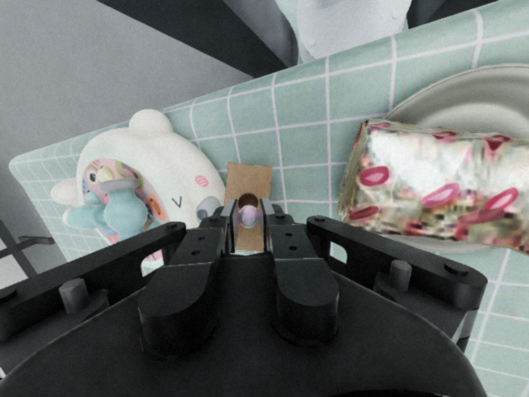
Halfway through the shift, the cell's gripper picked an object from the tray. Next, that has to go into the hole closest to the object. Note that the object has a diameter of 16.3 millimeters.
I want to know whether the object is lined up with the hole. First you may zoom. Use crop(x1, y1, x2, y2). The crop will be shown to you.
crop(200, 170, 300, 270)
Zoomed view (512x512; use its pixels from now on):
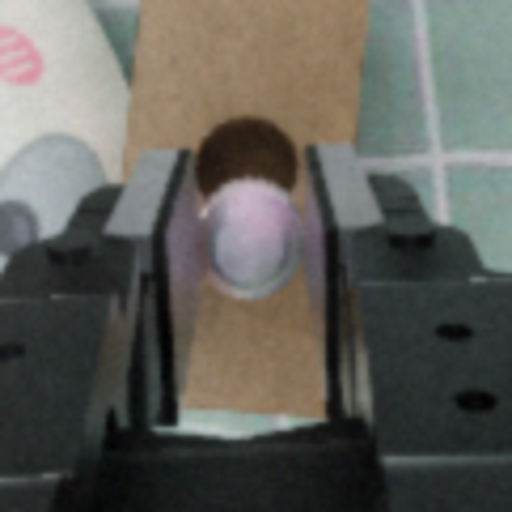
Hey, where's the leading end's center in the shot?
[250, 230]
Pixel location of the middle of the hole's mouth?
[246, 173]
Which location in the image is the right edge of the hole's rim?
[302, 172]
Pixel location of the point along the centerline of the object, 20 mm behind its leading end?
[250, 245]
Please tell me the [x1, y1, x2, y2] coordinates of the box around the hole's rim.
[190, 116, 302, 229]
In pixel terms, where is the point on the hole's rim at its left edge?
[190, 173]
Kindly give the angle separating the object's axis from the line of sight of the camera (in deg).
6 degrees
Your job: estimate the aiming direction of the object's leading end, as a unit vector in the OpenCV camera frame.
[-0.08, -0.01, 1.00]
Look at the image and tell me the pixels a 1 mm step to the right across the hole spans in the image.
6.0
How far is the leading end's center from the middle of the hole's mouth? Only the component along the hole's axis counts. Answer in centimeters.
Unclear when looking along the axis: about 1.20 to 2.90 cm. A look from the side would settle it.
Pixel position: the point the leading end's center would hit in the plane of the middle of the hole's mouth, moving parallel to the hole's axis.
[249, 220]
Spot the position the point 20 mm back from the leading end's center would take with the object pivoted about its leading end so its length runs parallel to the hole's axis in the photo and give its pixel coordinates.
[251, 247]
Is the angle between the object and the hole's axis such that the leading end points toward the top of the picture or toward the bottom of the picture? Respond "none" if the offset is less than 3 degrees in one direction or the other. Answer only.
none
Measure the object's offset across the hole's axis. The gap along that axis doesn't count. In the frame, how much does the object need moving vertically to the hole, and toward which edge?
7.8 mm, toward the top edge
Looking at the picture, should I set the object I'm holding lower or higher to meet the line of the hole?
higher
